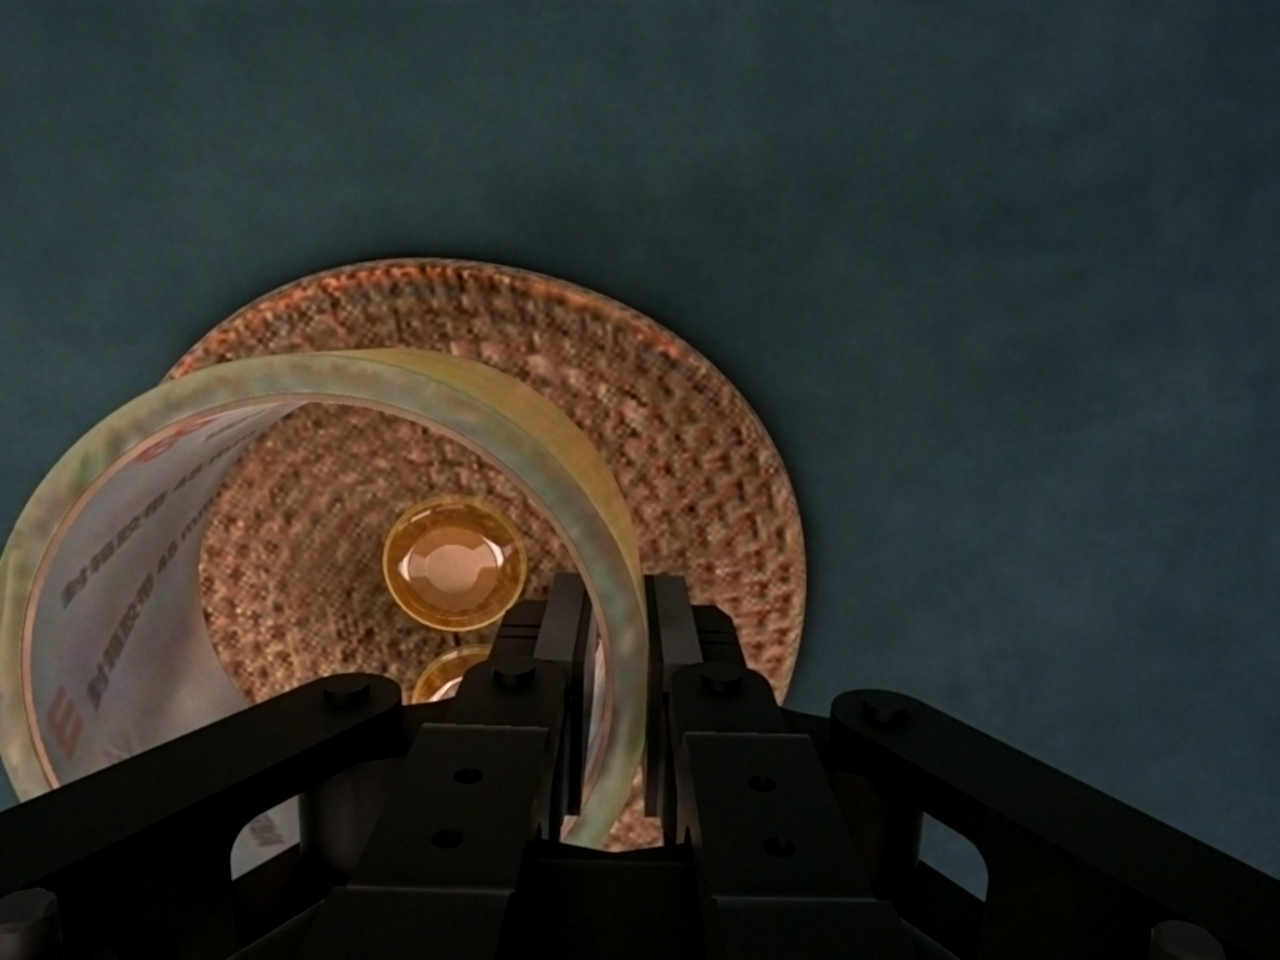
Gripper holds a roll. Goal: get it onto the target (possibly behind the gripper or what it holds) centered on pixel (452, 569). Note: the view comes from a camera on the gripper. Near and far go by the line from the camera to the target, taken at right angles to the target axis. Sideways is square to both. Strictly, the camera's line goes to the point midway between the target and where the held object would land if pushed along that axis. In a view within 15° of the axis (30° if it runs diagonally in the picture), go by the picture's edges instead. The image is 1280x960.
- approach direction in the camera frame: [-0.04, -0.25, 0.97]
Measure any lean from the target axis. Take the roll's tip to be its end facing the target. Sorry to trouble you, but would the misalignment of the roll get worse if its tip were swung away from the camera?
Yes
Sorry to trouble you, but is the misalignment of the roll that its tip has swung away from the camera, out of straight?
Yes
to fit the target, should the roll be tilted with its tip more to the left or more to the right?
left
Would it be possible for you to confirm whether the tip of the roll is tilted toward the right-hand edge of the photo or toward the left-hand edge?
It is tilted toward the right-hand edge.
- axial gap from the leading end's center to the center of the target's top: 1.90 cm
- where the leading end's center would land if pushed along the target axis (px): (423, 553)
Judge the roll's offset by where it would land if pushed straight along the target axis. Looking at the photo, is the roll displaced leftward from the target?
Yes
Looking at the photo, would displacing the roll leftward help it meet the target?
No
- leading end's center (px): (405, 585)
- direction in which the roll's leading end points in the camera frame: [-0.02, -0.15, 0.99]
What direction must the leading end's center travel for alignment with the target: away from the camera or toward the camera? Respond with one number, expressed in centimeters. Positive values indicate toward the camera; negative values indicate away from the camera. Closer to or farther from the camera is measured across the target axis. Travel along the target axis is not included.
-0.06
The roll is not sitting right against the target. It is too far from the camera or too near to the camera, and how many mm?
Too near to the camera, by 0.6 mm.
